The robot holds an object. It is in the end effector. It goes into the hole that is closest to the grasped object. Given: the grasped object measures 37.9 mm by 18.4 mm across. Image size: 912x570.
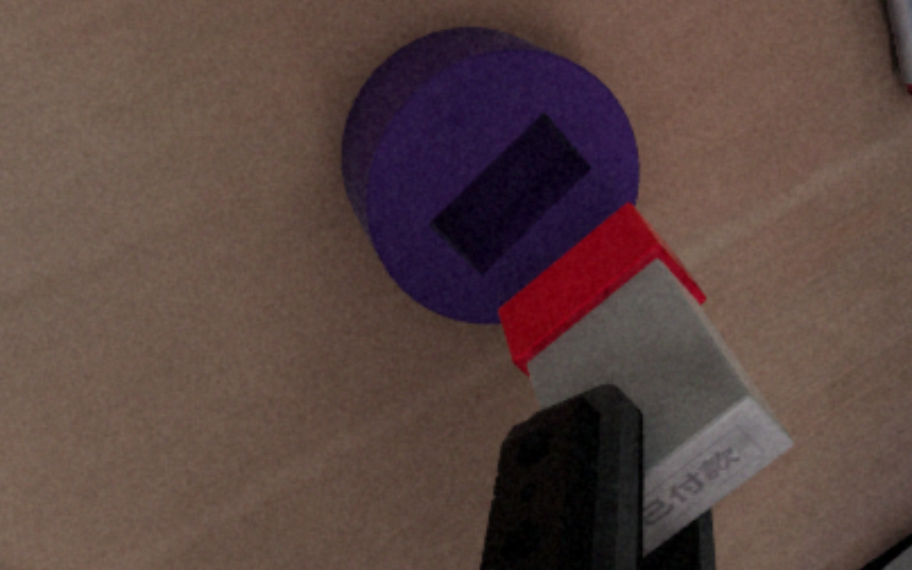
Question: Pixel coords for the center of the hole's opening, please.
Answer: [512, 195]

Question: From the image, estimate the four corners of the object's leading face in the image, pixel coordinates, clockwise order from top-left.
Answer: [495, 309], [628, 199], [675, 252], [547, 356]

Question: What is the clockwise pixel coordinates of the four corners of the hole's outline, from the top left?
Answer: [427, 224], [544, 111], [592, 167], [481, 275]

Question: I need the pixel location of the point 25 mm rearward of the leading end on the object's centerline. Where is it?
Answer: [616, 342]

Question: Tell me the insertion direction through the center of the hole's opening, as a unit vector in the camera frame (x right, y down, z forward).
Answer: [-0.39, -0.37, 0.84]

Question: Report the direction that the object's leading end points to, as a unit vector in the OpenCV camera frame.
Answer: [-0.22, -0.47, 0.85]

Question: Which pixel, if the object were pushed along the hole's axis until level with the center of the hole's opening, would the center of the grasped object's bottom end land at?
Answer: [524, 221]

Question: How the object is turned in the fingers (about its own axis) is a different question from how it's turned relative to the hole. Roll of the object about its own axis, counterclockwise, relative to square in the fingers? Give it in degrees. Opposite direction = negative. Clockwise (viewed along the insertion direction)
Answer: 1

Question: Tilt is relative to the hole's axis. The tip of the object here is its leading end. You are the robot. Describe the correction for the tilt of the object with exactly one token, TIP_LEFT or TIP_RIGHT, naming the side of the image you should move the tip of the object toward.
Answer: TIP_LEFT

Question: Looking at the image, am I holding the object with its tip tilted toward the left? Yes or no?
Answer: No

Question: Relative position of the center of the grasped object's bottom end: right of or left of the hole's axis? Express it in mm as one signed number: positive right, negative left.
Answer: 3.1

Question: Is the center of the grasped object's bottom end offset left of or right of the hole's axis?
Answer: Right

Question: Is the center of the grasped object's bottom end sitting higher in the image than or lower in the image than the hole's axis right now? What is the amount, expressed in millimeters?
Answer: 7.5 mm lower

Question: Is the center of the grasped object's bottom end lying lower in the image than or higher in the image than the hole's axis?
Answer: Lower

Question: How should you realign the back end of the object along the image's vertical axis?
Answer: Tilt it up

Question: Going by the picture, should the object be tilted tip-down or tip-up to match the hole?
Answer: tip-down

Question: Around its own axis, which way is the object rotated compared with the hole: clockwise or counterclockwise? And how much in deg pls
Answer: 1° counterclockwise

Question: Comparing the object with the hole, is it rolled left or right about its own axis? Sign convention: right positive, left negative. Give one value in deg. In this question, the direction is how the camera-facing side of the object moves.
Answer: -1
